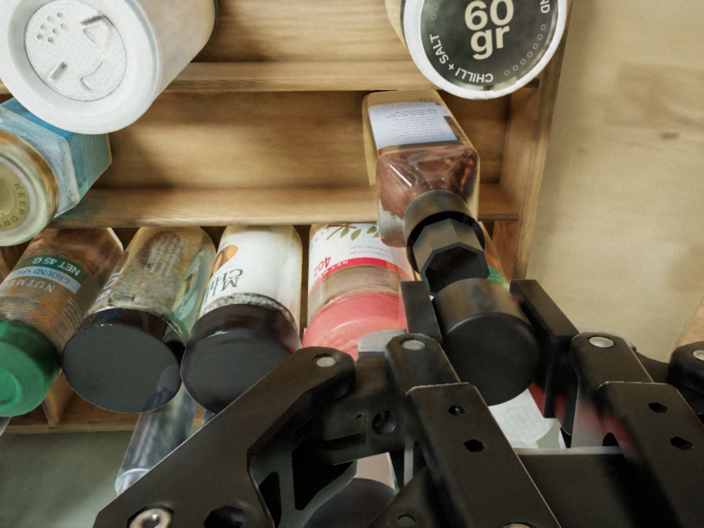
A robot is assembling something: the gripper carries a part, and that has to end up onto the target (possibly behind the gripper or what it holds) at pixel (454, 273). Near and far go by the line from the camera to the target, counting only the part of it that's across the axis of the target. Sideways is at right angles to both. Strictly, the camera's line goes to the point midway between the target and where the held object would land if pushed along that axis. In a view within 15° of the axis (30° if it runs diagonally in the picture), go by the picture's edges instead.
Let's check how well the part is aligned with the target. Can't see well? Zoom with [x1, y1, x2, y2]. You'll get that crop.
[380, 220, 570, 410]
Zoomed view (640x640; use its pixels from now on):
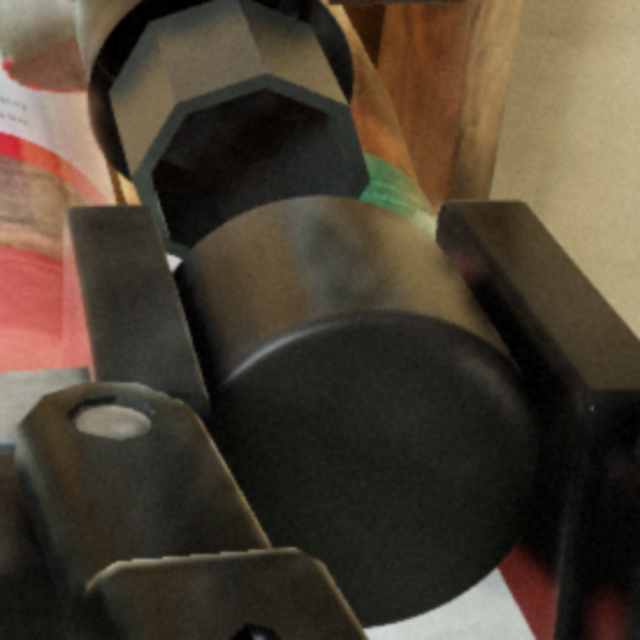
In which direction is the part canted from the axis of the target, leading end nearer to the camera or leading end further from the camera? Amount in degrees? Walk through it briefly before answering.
If it were straight, the part would be seen about 38° from end-on
It's seen about 32° from end-on
Its rear end leans 38 - 32 = 6° nearer to the camera, so its leading end points further from the camera
So: further, 6°
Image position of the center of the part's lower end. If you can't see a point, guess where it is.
(307, 341)
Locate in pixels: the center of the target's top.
(250, 180)
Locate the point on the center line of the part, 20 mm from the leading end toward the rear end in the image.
(362, 480)
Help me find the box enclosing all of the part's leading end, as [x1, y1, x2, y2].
[147, 195, 469, 478]
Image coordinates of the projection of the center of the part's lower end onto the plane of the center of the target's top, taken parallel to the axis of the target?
(253, 197)
